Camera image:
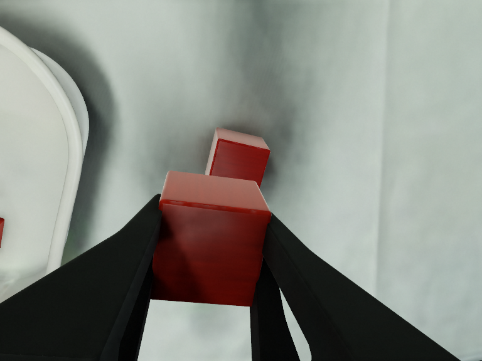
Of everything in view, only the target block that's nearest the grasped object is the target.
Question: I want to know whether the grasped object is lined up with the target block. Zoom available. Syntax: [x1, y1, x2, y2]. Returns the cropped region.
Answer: [40, 70, 300, 330]
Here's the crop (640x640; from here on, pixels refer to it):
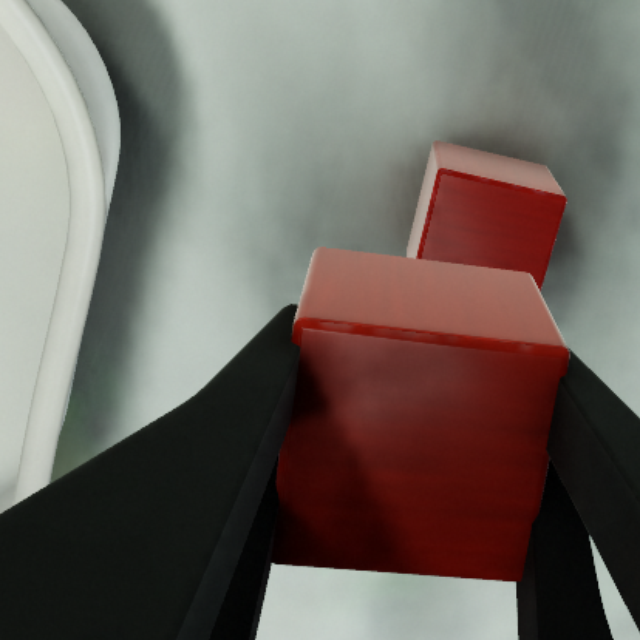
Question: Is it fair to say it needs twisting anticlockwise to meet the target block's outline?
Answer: No
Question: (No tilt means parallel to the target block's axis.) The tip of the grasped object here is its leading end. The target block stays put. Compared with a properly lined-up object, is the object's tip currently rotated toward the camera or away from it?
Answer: The tip is rotated 2.9° away from the camera.
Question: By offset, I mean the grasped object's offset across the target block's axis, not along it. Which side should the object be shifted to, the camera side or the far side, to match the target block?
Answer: The far side, 13 mm.
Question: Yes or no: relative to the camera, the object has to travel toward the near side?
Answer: No
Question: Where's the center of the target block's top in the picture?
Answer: (487, 247)
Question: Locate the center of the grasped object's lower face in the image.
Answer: (410, 359)
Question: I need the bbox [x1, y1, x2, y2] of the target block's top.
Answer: [406, 167, 569, 321]
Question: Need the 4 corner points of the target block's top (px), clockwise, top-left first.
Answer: (438, 167), (569, 197), (533, 321), (406, 295)
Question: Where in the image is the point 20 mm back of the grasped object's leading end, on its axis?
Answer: (414, 419)
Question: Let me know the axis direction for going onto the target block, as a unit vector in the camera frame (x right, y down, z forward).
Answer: [-0.10, -0.34, 0.93]
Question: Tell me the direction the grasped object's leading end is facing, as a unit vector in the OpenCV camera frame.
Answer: [-0.11, -0.29, 0.95]
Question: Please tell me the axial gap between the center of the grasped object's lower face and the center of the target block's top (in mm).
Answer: 80
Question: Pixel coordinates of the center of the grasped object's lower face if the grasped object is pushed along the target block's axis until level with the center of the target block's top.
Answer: (404, 208)
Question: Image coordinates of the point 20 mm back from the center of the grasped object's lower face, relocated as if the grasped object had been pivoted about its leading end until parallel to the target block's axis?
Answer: (413, 426)
